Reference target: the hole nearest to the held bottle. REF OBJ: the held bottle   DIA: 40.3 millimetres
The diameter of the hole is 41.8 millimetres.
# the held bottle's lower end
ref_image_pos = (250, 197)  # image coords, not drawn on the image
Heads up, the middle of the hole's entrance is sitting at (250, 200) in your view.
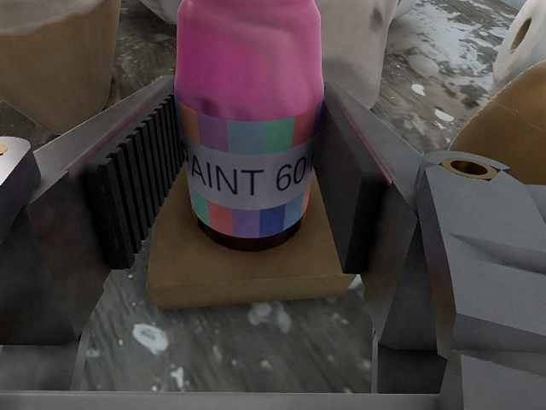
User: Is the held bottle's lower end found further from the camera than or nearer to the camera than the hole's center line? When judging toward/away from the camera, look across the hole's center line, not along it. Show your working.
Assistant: Bottom at (250, 197), hole at (250, 200)
Gap along the axis ≈ 4.9 mm
Pushed straight in, it lands at (250, 205)
Its miss has a component of 5.5 px nearer to the camera
Scale that way ≈ 2.26 px/mm
Offset = 5.5 / 2.26 = 2.4 mm
Answer: nearer
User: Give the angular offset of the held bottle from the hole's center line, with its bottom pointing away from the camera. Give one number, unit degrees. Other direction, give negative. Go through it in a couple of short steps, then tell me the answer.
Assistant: Bottom at (250, 197)
50 mm back along its center line: (249, 49)
If it were straight, that would be at (253, 71)
The difference has a component of 25.8 px further from the camera
At about 2.44 px/mm, that's 25.8 / 2.44 = 10.6 mm
Its back end leans asin(10.6 / 50) = 12° that way, so its bottom points nearer to the camera
Answer: -12
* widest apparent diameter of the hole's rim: 114 px
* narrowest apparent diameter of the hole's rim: 94 px
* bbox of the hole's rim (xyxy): [192, 157, 306, 251]
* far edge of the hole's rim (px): (251, 157)
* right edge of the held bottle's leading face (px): (305, 198)
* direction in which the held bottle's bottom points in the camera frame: [-0.04, 0.73, 0.69]
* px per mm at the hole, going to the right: 2.7
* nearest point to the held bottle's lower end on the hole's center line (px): (250, 192)
